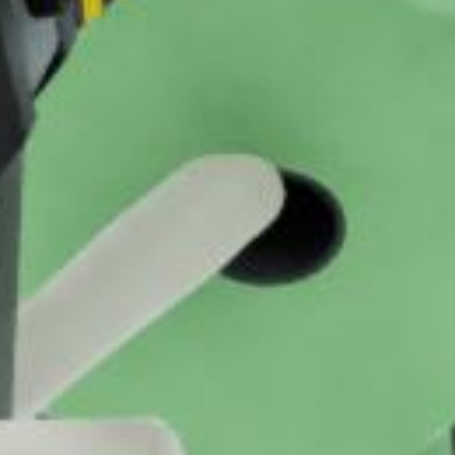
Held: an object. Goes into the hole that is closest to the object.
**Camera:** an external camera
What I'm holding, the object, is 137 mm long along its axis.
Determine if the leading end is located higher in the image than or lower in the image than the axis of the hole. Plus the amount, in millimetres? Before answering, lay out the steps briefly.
Leading end at (239, 183), hole at (266, 227)
Gap along the axis ≈ 6.1 mm
Pushed straight in, it lands at (255, 169)
Its miss has a component of 57.3 px toward the top of the picture
Scale that way ≈ 10.28 px/mm
Offset = 57.3 / 10.28 = 5.6 mm
Answer: Higher, 5.6 mm
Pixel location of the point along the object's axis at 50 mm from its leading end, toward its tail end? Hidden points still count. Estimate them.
(105, 298)
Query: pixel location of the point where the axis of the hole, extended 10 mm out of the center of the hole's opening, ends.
(241, 250)
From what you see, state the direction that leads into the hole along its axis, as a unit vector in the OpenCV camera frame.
[0.23, -0.21, 0.95]
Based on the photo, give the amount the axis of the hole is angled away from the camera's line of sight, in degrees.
19°
